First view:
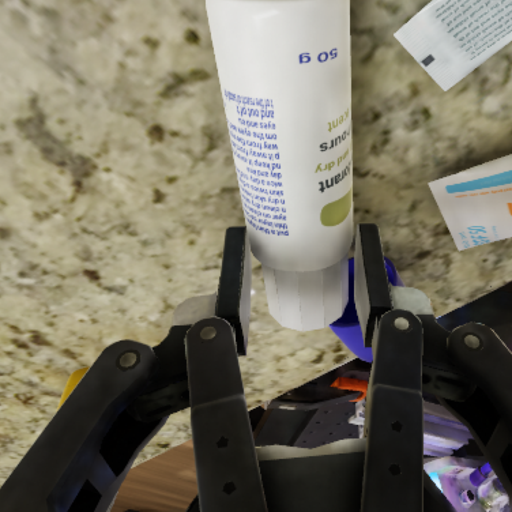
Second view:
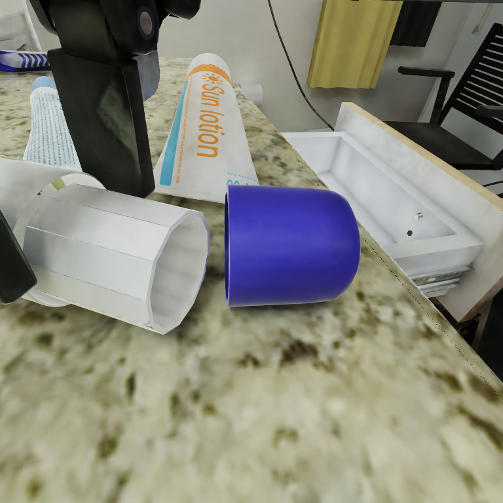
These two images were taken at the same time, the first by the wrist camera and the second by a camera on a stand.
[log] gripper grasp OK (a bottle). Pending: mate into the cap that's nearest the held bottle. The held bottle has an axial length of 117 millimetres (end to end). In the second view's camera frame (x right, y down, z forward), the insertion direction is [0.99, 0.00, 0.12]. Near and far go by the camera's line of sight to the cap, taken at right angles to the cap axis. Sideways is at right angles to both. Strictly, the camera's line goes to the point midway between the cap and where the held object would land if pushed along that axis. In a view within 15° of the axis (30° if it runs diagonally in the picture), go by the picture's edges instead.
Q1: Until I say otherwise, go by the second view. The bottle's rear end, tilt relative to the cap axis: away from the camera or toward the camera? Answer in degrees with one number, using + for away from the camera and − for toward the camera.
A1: 19

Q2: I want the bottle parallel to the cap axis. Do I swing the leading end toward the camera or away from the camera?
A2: Away

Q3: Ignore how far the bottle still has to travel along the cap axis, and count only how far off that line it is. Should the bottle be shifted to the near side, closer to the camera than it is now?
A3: No

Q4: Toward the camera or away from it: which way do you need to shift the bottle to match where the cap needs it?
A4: Away

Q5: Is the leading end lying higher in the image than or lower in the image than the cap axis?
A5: Lower

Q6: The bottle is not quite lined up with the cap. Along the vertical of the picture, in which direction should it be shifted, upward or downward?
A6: Upward
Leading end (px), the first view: (308, 298)
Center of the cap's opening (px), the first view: (356, 288)
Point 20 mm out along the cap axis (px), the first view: (336, 260)
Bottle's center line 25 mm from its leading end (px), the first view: (303, 253)
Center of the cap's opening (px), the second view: (226, 246)
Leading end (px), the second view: (183, 271)
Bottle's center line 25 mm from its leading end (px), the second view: (101, 249)
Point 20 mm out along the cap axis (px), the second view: (161, 246)
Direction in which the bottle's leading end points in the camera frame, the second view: [0.95, 0.24, -0.21]
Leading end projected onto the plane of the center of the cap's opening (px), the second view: (229, 271)
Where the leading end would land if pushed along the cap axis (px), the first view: (320, 314)
